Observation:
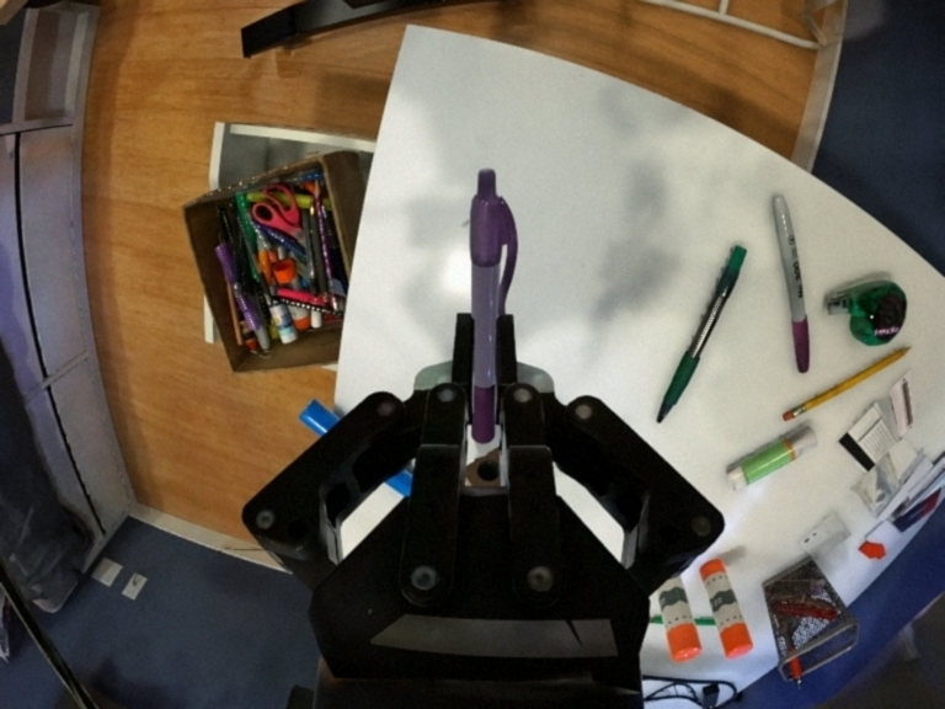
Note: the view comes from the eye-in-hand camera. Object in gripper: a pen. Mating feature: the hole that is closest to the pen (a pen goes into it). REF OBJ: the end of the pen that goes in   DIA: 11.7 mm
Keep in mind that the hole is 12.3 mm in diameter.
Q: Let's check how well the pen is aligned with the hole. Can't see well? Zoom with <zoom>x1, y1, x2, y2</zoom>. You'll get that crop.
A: <zoom>440, 390, 570, 520</zoom>
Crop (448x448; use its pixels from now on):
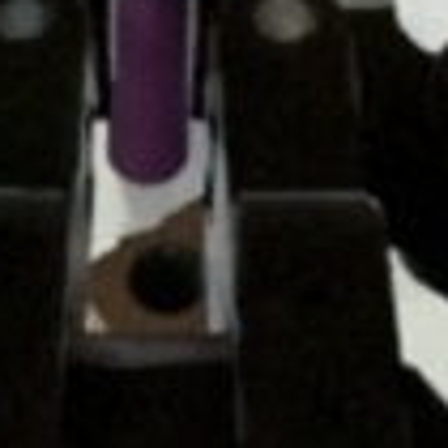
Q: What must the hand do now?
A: Tilt the pen's tail end 8.2° left and 8.0° closer to the camera, pivoting on its leading end. Shift the pen 1.1 mm right and 2.5 mm farther from the camera. Then push it straight in.
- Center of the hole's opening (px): (167, 278)
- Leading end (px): (146, 218)
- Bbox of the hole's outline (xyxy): [130, 245, 204, 313]
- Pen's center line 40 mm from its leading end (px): (149, 35)
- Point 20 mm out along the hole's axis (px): (155, 226)
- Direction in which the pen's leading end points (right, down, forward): [0.01, 0.75, 0.67]
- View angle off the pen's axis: 35.6°
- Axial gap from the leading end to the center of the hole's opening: 28.5 mm
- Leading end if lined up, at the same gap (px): (149, 201)
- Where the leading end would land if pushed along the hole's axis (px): (164, 293)
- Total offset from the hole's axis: 2.7 mm
